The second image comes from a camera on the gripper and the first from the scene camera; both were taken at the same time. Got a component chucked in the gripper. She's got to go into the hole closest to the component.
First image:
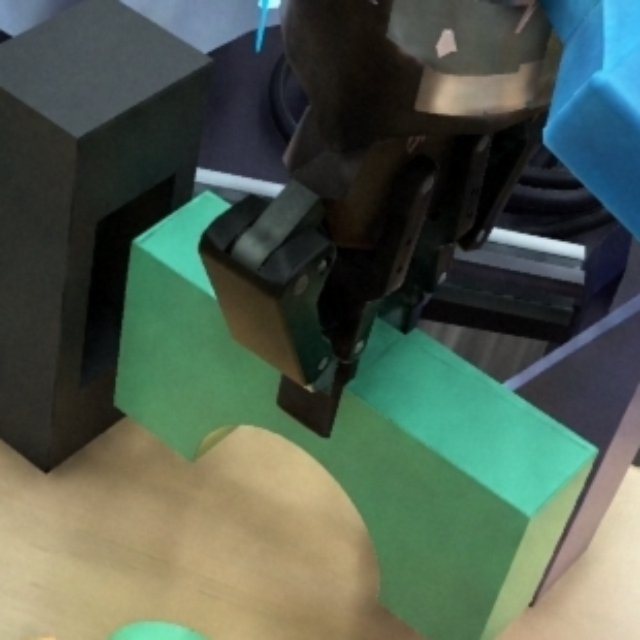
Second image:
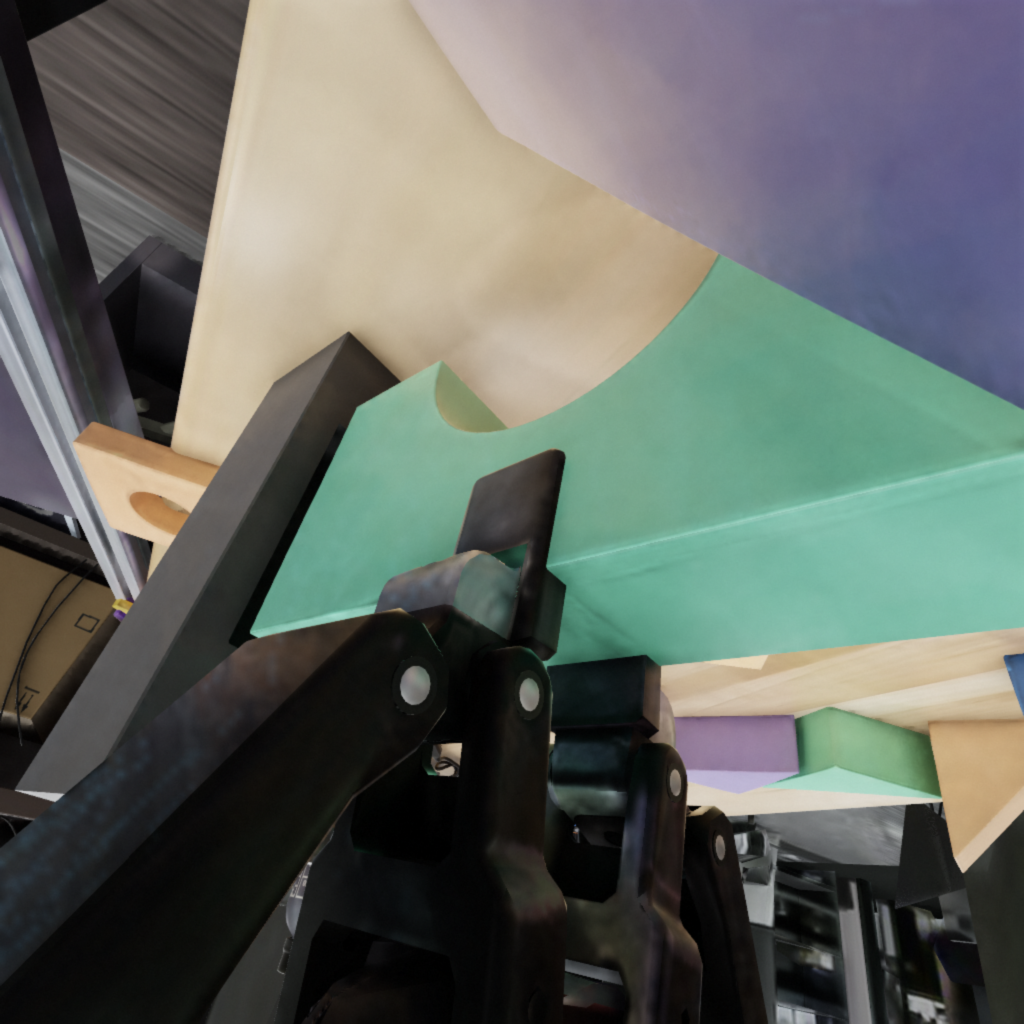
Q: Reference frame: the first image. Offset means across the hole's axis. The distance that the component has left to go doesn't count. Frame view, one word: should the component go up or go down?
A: down

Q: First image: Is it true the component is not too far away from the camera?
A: No

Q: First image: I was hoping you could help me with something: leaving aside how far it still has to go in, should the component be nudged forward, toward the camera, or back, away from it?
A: forward

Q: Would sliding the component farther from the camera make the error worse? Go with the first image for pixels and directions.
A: Yes
